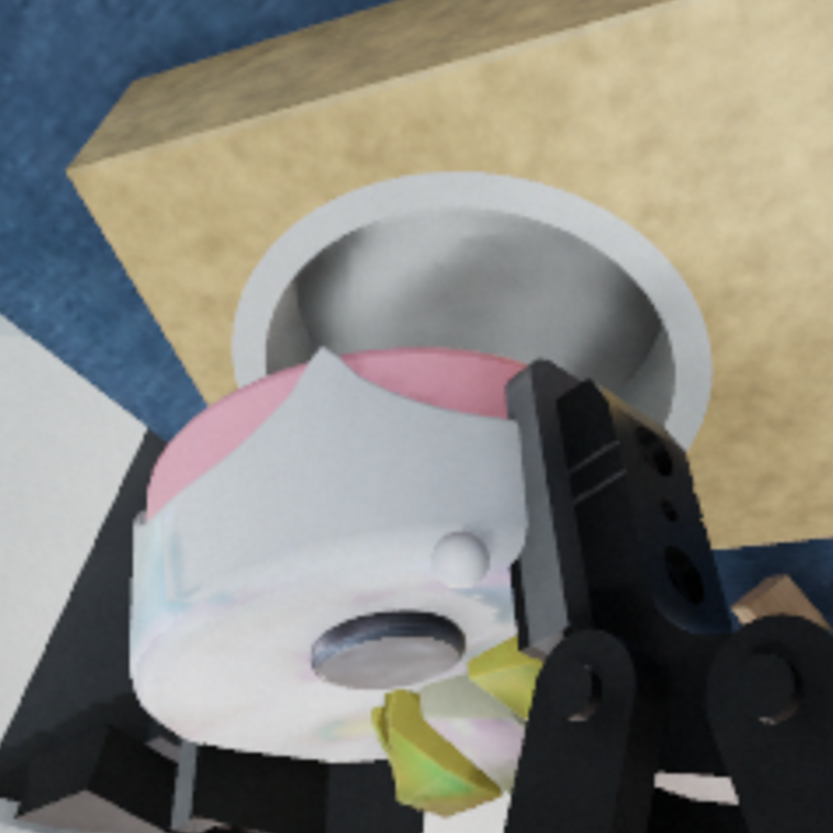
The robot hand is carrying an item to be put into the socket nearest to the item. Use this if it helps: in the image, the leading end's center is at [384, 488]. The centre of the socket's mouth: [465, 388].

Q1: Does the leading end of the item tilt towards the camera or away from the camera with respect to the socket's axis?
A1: Towards

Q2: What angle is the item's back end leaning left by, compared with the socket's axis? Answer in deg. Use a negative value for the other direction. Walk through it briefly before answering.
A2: Leading end at [384, 488]
30 mm back along its center line: [409, 682]
If it were straight, that would be at [349, 660]
The difference has a component of 62.5 px right
At about 7.77 px/mm, that's 62.5 / 7.77 = 8.0 mm
Its back end leans asin(8.0 / 30) = 15° that way, so its leading end points left
Answer: -15

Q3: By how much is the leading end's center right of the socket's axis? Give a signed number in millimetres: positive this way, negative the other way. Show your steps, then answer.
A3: Leading end at [384, 488], socket at [465, 388]
Gap along the axis ≈ 33.2 mm
Pushed straight in, it lands at [412, 349]
Its miss has a component of 58.6 px left
Scale that way ≈ 5.74 px/mm
Offset = 58.6 / 5.74 = 10.2 mm
Answer: -10.2

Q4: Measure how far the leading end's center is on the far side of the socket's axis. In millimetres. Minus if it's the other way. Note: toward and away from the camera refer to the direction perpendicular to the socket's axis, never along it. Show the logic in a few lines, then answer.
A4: Leading end at [384, 488], socket at [465, 388]
Gap along the axis ≈ 33.2 mm
Pushed straight in, it lands at [412, 349]
Its miss has a component of 30.1 px towards the camera
Scale that way ≈ 4.42 px/mm
Offset = 30.1 / 4.42 = 6.8 mm
Answer: -6.8
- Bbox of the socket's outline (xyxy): [266, 207, 673, 524]
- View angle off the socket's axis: 41°
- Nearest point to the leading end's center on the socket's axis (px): [446, 529]
